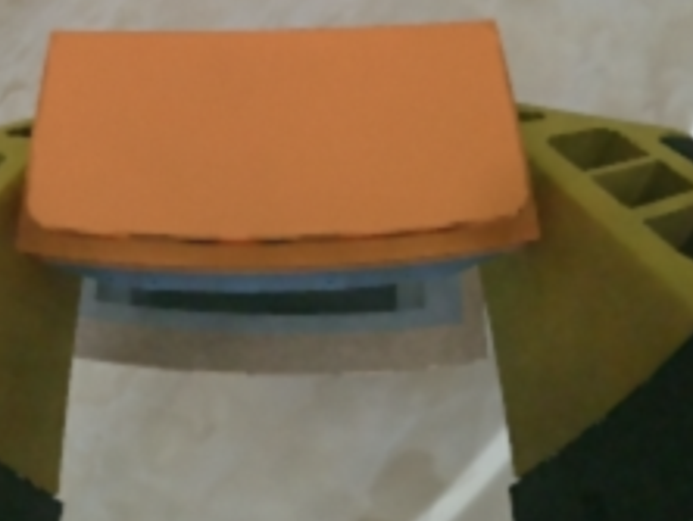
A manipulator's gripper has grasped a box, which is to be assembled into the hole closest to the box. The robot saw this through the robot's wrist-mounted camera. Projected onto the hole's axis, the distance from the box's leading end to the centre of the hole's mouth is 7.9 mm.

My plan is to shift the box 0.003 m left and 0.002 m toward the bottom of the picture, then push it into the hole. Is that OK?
Not yet. Turn the box 2° clockwise, as seen from its back end. Then make that move, and guide it straight in.
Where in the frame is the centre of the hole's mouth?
(261, 231)
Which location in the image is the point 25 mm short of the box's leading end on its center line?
(276, 184)
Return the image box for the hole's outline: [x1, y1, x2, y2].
[94, 144, 426, 308]
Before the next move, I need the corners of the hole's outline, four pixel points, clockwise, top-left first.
(112, 144), (416, 149), (426, 308), (94, 301)
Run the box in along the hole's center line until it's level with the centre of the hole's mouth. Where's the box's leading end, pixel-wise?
(276, 220)
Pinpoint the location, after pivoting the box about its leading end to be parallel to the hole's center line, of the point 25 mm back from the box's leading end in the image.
(276, 185)
